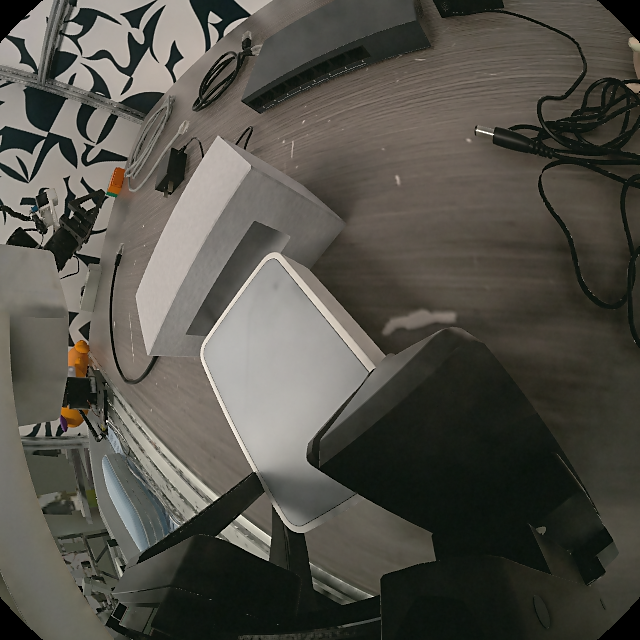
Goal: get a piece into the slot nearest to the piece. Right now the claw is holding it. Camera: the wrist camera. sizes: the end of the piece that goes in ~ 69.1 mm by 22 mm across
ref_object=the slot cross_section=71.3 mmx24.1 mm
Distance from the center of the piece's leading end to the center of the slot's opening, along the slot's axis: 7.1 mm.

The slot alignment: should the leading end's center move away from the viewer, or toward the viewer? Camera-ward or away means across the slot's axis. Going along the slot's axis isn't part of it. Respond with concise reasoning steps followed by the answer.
Leading end at (246, 306), slot at (234, 287)
Gap along the axis ≈ 7.1 mm
Pushed straight in, it lands at (241, 297)
Its miss has a component of 12.1 px away from the viewer
Scale that way ≈ 1.31 px/mm
Offset = 12.1 / 1.31 = 9.2 mm
Final answer: toward
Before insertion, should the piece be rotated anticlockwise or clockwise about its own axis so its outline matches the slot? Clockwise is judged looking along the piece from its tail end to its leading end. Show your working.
Across its leading end, its midline runs from (215, 348) to (283, 259)
Matched to the slot, that would run from (220, 349) to (279, 256)
So it's rolled about 6° clockwise
Final answer: anticlockwise
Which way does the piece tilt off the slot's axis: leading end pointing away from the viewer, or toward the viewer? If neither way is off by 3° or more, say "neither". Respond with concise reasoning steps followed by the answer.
If it were straight, the piece would be seen about 52° from end-on
It's seen about 48° from end-on
Its tail end leans 52 - 48 = 4° toward the viewer, so its leading end points away from the viewer
Final answer: away
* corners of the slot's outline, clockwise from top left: (254, 220), (292, 236), (221, 337), (185, 334)
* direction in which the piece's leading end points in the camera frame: [-0.53, -0.67, 0.52]
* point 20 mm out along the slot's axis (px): (249, 316)
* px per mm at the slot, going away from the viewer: 1.4
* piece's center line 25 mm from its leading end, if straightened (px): (267, 344)
